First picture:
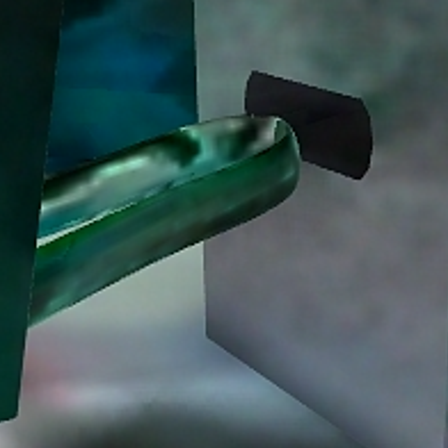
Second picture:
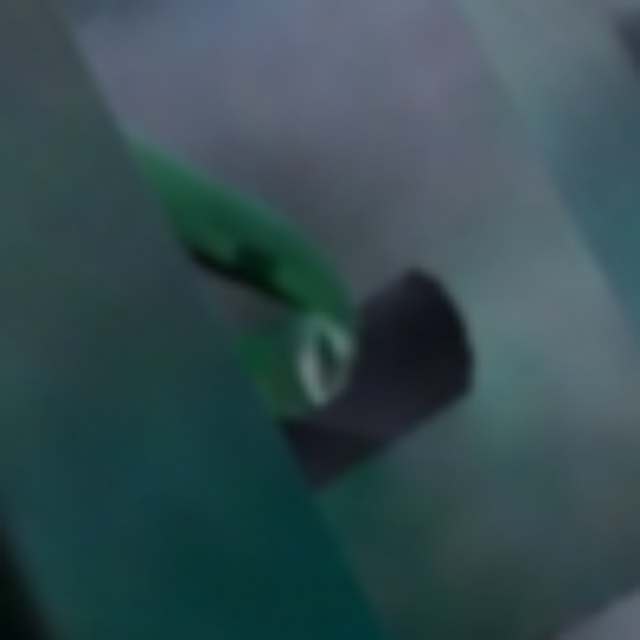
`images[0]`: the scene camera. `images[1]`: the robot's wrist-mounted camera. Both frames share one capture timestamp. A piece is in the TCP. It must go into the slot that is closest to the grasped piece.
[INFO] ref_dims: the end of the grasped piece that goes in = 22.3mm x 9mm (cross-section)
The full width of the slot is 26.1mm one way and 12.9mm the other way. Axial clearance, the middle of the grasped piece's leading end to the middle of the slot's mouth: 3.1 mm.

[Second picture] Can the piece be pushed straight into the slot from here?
Not yet. Swing the piece's back end 4 deg down in the image and 3 deg toward the camera, pivoting on its leading end. Move the piece 2 mm down in the image and 1 mm toward the camera. Then slide it straight in.
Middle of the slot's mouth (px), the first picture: [303, 122]
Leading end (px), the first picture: [285, 142]
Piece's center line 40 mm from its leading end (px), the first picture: [68, 231]
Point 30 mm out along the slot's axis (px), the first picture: [147, 170]
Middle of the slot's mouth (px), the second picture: [340, 397]
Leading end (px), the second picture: [314, 361]
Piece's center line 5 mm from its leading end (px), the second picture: [280, 346]
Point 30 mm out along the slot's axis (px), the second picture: [114, 335]
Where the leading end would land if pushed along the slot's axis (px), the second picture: [335, 366]
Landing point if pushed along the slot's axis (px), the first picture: [300, 138]

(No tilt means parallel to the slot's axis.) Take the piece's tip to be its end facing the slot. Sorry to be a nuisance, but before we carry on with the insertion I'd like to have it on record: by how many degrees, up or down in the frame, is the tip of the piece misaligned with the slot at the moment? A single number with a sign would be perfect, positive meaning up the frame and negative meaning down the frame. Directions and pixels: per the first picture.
+4°
